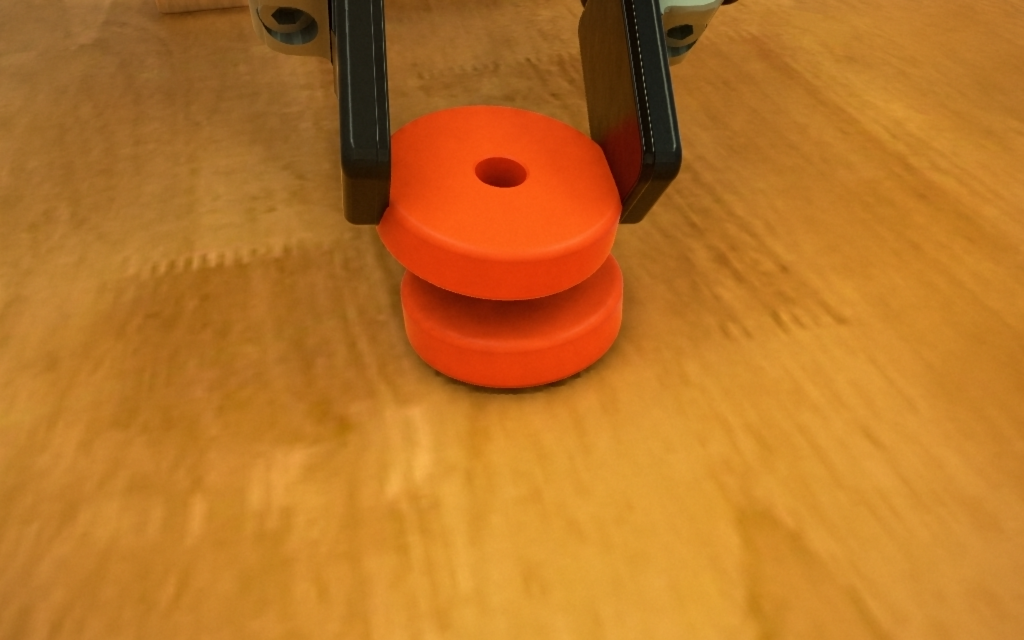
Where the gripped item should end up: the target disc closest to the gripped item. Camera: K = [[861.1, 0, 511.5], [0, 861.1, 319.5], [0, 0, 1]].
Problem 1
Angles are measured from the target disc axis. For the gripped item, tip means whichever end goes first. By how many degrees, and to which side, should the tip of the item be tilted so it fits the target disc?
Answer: 8° to the right

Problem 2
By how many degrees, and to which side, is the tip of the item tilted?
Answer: 8° to the left

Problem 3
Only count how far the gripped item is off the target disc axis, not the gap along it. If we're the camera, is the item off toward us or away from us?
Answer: toward us

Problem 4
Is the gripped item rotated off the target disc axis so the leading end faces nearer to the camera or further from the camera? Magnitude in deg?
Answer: 8° further

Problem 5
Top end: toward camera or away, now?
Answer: toward
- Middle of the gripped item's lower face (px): x=494, y=220
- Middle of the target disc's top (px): x=511, y=274
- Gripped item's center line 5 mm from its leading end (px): x=498, y=194
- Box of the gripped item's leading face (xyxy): [373, 151, 612, 304]
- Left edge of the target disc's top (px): x=399, y=280
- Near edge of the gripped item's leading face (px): x=496, y=304
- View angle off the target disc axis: 55°
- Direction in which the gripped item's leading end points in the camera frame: [-0.11, 0.70, 0.71]

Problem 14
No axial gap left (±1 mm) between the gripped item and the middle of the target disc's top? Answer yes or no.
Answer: No
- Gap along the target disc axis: 13 mm
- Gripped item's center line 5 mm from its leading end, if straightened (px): x=493, y=192
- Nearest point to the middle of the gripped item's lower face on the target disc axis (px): x=507, y=209
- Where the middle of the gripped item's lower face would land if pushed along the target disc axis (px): x=498, y=285
